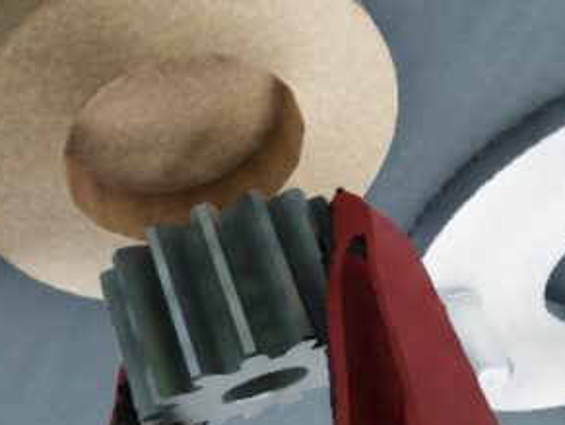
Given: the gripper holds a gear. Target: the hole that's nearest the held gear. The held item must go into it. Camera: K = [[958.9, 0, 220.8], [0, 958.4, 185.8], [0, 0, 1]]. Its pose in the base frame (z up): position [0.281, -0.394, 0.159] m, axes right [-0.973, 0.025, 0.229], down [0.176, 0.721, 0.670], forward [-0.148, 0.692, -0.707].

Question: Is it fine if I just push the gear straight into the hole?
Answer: Not yet. Tilt the gear's tail end 21° to the near side, pivoting on its leading end. Then push it straight in.

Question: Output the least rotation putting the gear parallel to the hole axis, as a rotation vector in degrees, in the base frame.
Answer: [20, 5, 0]

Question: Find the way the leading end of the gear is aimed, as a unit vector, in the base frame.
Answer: [0.09, -0.34, -0.94]

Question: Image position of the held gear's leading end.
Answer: (217, 248)

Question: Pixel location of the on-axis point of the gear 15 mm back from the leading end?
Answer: (244, 328)

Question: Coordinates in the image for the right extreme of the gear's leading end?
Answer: (332, 209)

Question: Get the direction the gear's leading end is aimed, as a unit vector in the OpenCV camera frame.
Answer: [-0.31, -0.86, 0.41]

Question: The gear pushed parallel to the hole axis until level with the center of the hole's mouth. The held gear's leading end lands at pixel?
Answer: (187, 155)
